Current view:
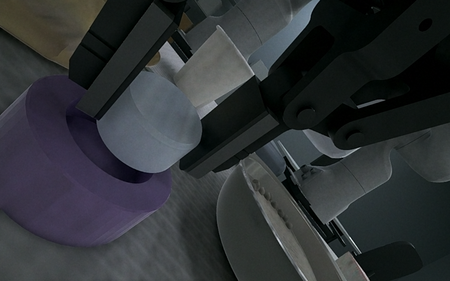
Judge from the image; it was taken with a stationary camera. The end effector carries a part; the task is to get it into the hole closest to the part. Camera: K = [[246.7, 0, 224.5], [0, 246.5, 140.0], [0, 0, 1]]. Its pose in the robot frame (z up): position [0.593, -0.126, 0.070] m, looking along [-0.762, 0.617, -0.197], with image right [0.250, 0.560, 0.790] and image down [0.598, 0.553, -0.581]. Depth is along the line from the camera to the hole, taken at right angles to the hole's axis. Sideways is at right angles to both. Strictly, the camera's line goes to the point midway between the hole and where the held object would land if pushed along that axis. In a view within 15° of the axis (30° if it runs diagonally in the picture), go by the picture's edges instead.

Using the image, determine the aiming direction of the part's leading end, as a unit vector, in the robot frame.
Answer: [-0.19, 0.15, -0.97]

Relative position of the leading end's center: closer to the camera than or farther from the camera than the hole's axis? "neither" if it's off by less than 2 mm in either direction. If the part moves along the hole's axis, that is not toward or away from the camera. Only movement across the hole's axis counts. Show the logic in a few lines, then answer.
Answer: Leading end at [140, 134], hole at [116, 139]
Gap along the axis ≈ 5.2 mm
Pushed straight in, it lands at [130, 142]
Its miss has a component of 7.5 px farther from the camera
Scale that way ≈ 1.44 px/mm
Offset = 7.5 / 1.44 = 5.2 mm
Answer: farther

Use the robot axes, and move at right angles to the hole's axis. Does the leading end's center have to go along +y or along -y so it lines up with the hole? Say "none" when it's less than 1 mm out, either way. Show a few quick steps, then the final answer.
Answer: Move down in the image ≈ -3.7 mm, along [0.41, 0.91, 0.00]
Move farther from the camera ≈ -5.2 mm, along [-0.91, 0.41, 0.00]
y: -3.7 × 0.91 + -5.2 × 0.41 = -5.5 mm
Answer: -y

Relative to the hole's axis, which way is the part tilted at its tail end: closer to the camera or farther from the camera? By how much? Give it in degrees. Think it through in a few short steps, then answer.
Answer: If it were straight, the part would be seen about 65° from end-on
It's seen about 51° from end-on
Its tail end leans 65 - 51 = 14° closer to the camera, so its leading end points farther from the camera
Answer: closer, 14°
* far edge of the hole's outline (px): [134, 125]
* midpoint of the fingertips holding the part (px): [159, 119]
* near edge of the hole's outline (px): [89, 159]
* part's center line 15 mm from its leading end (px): [166, 109]
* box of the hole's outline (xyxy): [65, 98, 154, 183]
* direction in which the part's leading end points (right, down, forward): [-0.73, 0.53, 0.43]
